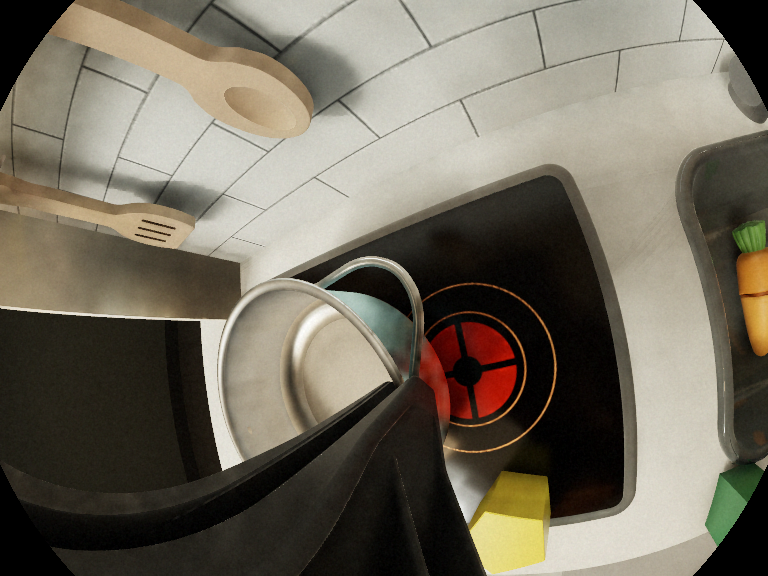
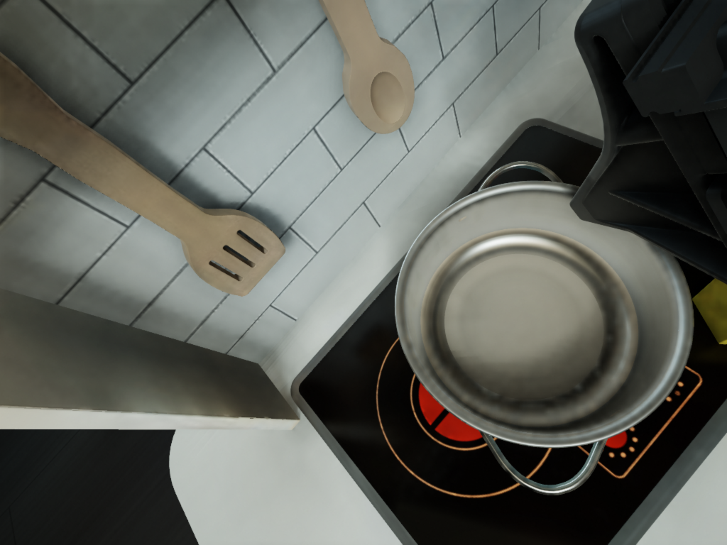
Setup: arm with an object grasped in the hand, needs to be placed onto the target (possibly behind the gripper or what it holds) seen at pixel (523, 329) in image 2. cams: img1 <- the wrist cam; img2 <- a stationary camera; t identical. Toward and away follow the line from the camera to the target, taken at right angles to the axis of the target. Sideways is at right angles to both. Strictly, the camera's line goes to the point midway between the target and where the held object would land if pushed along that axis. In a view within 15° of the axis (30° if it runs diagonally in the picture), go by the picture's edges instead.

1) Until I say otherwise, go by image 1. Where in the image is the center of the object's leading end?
(357, 392)
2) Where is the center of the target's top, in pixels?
(377, 389)
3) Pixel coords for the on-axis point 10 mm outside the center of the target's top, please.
(368, 392)
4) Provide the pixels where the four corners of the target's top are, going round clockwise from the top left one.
(244, 298), (556, 170), (622, 505), (275, 489)
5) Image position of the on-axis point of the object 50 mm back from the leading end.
(290, 422)
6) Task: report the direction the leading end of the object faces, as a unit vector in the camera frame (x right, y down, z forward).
[0.50, 0.02, 0.87]
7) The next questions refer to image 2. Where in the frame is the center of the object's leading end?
(519, 322)
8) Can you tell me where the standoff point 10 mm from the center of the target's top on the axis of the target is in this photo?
(523, 325)
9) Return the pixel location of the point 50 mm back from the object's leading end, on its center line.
(526, 300)
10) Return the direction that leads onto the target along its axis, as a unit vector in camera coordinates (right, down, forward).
[0.37, 0.38, 0.85]
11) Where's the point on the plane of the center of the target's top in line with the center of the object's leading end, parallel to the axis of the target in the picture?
(519, 330)
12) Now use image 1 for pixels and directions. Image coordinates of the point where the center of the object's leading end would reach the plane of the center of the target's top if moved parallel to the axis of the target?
(374, 387)
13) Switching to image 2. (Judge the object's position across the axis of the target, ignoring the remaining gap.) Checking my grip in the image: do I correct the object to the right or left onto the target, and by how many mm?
Right, 2.3 mm
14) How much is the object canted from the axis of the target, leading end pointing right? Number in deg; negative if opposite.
-4
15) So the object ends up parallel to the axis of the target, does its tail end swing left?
Yes
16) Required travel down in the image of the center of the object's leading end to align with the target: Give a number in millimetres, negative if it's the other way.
-0.2
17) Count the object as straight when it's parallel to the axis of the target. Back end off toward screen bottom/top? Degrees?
Toward screen bottom, 5°
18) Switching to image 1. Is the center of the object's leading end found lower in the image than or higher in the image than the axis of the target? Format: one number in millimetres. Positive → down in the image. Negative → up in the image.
-1.7
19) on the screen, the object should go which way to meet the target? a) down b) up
a
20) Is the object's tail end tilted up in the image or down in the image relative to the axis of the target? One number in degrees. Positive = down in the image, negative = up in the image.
6
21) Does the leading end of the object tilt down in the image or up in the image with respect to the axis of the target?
Up
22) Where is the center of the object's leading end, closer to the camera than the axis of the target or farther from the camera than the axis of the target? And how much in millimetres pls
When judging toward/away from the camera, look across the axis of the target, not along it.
Farther, 1.5 mm
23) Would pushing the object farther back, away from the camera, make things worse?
Yes
